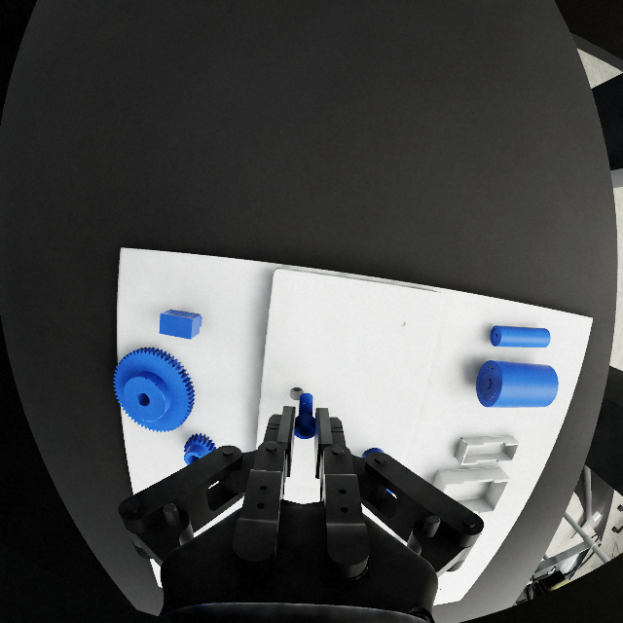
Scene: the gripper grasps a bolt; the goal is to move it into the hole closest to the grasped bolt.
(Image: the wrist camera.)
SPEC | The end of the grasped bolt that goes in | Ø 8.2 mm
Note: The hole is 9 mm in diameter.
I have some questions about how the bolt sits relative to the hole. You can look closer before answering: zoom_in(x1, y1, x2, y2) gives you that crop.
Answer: zoom_in(240, 340, 340, 440)
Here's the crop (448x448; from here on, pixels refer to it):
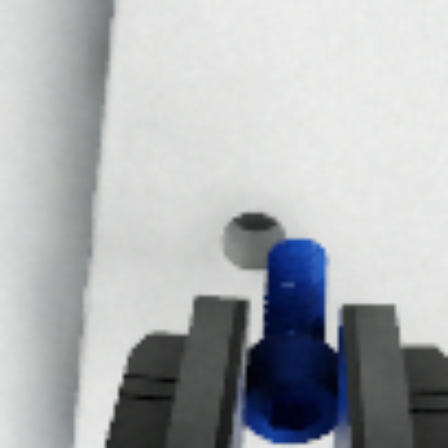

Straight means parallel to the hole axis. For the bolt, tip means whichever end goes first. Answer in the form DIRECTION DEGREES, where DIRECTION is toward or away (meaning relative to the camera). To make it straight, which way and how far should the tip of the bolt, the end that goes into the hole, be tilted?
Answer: away 18.7
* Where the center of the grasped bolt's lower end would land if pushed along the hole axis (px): (297, 244)
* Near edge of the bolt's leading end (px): (298, 235)
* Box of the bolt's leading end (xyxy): [266, 236, 327, 279]
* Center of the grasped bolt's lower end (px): (297, 258)
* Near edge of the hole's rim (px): (254, 212)
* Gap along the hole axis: 5 mm
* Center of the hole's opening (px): (253, 242)
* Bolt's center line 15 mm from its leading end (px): (293, 336)
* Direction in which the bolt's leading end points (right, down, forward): [0.02, -0.47, 0.88]
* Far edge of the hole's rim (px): (252, 271)
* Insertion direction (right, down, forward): [-0.01, -0.16, 0.99]
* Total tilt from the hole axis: 18.7°
